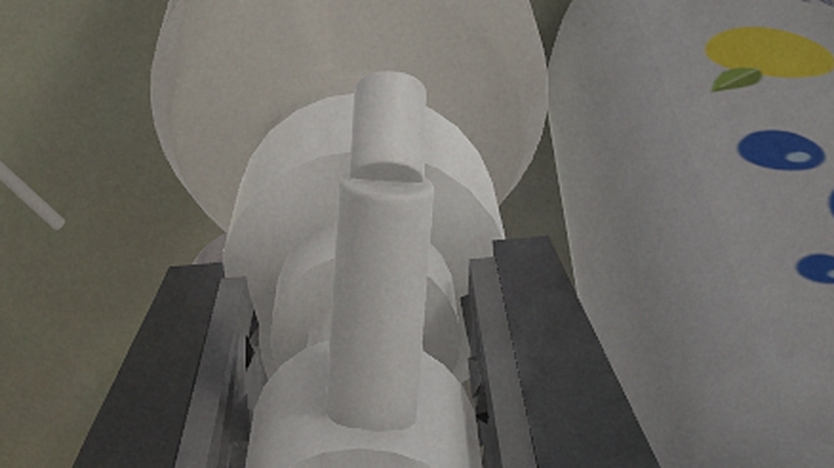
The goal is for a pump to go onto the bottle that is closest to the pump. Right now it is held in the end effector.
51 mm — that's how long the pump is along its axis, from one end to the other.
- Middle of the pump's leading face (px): (365, 213)
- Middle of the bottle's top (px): (347, 160)
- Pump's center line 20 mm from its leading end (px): (366, 305)
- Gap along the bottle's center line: 12.1 mm
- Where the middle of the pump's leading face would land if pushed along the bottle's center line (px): (364, 147)
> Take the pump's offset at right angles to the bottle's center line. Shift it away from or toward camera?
Away
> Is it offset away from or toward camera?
Toward
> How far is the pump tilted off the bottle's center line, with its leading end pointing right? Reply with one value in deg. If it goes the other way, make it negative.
0
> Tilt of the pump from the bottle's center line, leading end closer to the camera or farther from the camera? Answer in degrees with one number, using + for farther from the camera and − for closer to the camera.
13
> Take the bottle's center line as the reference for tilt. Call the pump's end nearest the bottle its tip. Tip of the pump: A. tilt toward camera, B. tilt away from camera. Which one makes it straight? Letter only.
A
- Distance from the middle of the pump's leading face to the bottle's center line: 2.4 mm
